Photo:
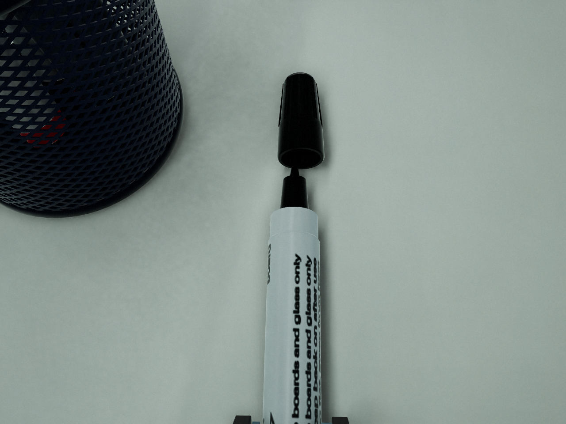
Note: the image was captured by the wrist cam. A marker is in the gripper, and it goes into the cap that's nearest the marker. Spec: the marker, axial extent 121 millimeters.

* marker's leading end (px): (294, 166)
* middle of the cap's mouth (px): (300, 158)
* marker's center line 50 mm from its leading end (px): (293, 304)
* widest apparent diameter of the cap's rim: 39 px
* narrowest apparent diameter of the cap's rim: 19 px
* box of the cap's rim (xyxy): [281, 149, 320, 168]
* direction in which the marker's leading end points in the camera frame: [0.02, -0.89, 0.46]
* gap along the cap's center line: 2 mm
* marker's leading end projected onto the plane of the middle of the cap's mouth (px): (294, 162)
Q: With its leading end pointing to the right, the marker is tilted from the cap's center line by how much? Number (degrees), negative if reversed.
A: 1
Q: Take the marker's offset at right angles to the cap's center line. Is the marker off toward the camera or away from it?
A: away
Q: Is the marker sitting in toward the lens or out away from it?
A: out
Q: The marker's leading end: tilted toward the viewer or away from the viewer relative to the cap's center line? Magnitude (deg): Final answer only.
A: away, 4 deg
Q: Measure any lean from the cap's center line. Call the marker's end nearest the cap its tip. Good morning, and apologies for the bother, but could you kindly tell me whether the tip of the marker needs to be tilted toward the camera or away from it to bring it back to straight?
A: Toward
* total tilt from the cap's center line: 4 deg
